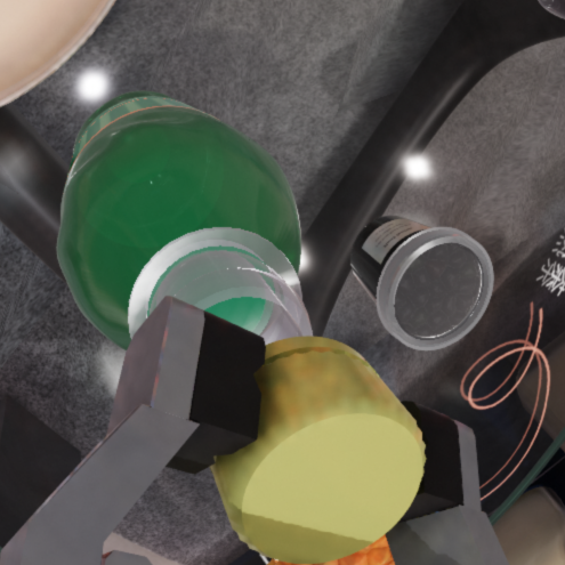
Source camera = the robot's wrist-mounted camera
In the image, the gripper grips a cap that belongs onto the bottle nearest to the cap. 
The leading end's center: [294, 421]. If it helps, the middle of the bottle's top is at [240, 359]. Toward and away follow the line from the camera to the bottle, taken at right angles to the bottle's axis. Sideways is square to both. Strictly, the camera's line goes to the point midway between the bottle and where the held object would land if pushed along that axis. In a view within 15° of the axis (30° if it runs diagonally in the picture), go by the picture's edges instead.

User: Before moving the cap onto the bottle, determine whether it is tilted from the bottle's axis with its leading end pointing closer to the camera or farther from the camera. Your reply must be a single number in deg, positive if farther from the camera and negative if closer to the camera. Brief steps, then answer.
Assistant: Leading end at [294, 421]
10 mm back along its center line: [314, 457]
If it were straight, that would be at [315, 459]
The difference has a component of 2.0 px closer to the camera
At about 4.7 px/mm, that's 2.0 / 4.7 = 0.4 mm
Its back end leans asin(0.4 / 10) = 2° that way, so its leading end points farther from the camera
=> 2
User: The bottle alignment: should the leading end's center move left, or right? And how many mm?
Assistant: 2.9 mm left
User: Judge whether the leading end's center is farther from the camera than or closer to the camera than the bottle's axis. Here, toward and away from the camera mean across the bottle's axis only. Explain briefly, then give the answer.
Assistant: Leading end at [294, 421], bottle at [240, 359]
Gap along the axis ≈ 4.9 mm
Pushed straight on, it lands at [285, 405]
Its miss has a component of 62.0 px farther from the camera
Scale that way ≈ 4.94 px/mm
Offset = 62.0 / 4.94 = 12.6 mm
=> farther
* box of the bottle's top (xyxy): [160, 285, 314, 425]
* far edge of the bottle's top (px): [270, 415]
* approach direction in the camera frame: [-0.35, -0.52, 0.78]
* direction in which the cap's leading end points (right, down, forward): [-0.33, -0.49, 0.81]
